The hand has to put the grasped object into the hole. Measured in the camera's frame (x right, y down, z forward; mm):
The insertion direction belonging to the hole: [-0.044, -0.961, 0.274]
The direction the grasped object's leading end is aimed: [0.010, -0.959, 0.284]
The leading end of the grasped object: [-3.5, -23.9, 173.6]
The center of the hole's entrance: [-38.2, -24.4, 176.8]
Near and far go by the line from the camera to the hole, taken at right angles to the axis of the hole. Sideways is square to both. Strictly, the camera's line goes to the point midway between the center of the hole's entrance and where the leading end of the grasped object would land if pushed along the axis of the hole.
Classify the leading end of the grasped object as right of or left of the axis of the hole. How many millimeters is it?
34.1 mm right
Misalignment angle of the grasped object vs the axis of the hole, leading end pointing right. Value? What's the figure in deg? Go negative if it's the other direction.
3
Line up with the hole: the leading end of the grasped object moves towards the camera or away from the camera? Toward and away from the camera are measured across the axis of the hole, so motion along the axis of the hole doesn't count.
away
